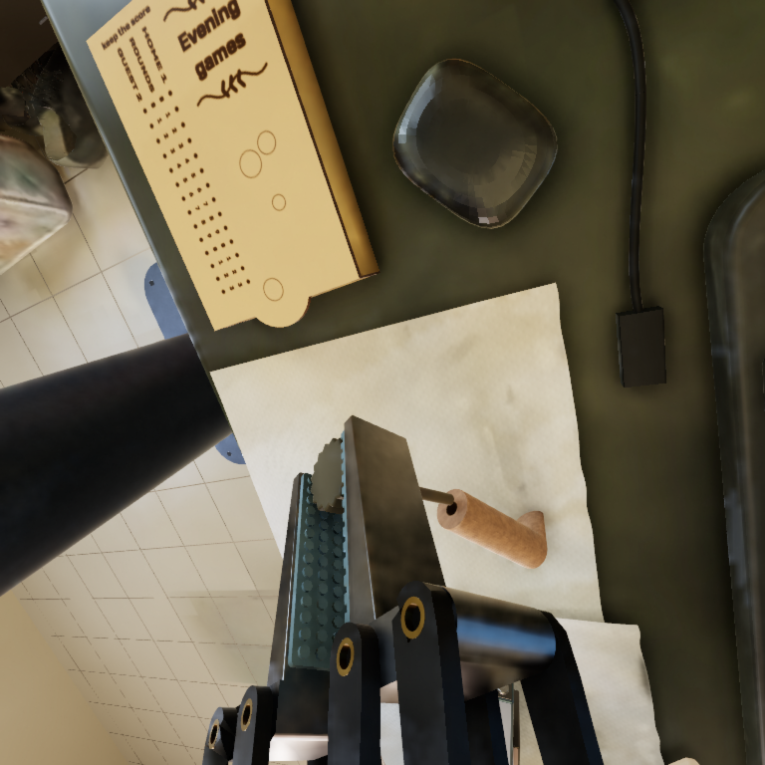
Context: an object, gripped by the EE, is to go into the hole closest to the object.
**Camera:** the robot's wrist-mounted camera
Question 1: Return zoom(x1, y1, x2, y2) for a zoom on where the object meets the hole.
zoom(410, 440, 510, 540)
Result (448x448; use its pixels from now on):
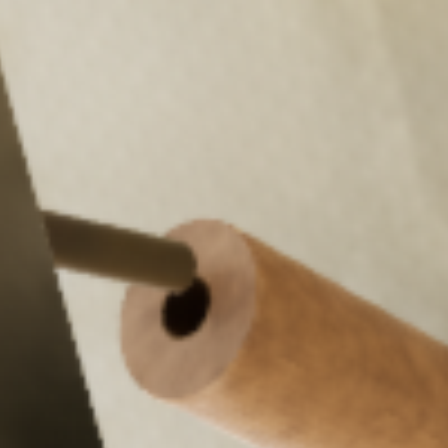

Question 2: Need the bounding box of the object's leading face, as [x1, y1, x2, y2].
[161, 241, 199, 294]

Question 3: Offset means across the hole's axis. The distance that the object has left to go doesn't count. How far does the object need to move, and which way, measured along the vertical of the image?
3.0 mm toward the bottom

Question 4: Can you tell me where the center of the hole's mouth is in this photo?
(185, 306)

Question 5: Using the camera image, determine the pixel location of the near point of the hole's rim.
(205, 317)

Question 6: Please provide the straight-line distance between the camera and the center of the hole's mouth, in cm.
18.0 cm

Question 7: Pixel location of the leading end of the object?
(180, 267)

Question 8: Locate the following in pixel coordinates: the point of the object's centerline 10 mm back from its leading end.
(103, 250)

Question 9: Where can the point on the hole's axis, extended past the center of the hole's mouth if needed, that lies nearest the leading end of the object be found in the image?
(155, 290)

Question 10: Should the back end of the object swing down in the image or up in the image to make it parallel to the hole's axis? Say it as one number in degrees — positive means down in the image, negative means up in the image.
-10.9

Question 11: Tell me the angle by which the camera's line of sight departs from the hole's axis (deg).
47.4°

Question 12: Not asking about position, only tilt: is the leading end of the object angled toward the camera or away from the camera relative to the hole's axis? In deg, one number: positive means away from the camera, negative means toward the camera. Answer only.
5.3

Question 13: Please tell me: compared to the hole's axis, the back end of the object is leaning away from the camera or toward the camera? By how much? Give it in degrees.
toward, 5.3°

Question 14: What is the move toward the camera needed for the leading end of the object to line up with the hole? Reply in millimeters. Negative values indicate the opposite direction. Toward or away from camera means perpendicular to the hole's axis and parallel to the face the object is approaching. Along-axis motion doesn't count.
-1.8

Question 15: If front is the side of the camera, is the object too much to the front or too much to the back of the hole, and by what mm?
Too much to the front, 1.8 mm.
